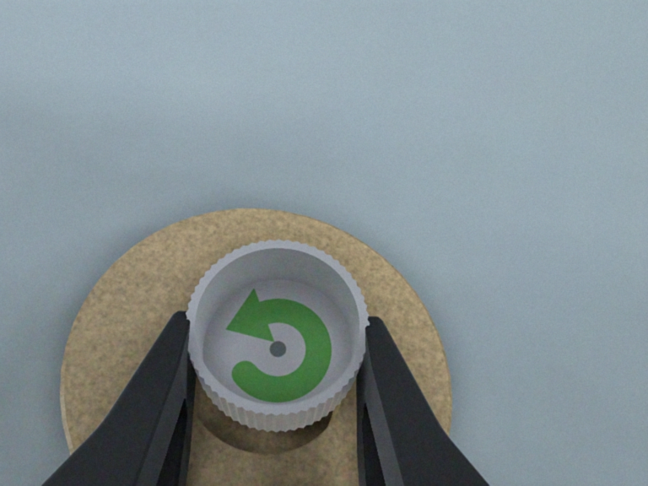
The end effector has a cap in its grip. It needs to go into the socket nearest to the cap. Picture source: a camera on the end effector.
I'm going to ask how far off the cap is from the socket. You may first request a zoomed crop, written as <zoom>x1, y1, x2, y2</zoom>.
<zoom>150, 186, 450, 486</zoom>
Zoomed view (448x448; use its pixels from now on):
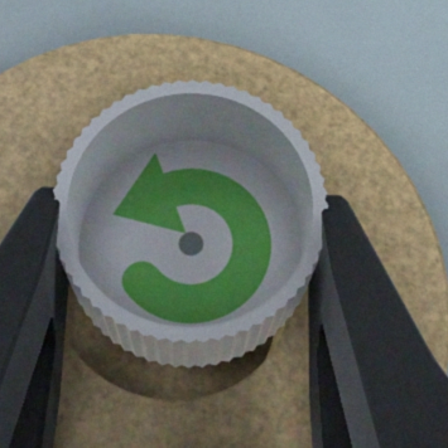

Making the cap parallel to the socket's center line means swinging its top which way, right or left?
right

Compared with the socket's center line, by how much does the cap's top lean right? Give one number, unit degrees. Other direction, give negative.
-6

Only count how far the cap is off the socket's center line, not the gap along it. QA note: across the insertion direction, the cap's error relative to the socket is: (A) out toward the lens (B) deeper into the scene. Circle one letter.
B

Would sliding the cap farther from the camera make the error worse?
Yes

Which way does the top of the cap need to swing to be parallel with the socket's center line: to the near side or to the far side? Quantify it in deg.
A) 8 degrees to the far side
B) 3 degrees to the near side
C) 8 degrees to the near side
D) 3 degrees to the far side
A

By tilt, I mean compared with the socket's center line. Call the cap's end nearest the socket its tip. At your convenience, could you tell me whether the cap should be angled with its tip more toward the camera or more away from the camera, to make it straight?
Toward
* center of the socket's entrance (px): (173, 278)
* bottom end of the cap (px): (190, 247)
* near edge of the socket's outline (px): (129, 392)
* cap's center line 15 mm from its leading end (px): (190, 210)
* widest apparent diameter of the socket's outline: 243 px
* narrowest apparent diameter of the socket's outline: 228 px
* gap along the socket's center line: 8.2 mm
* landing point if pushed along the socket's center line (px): (181, 270)
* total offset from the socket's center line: 1.6 mm
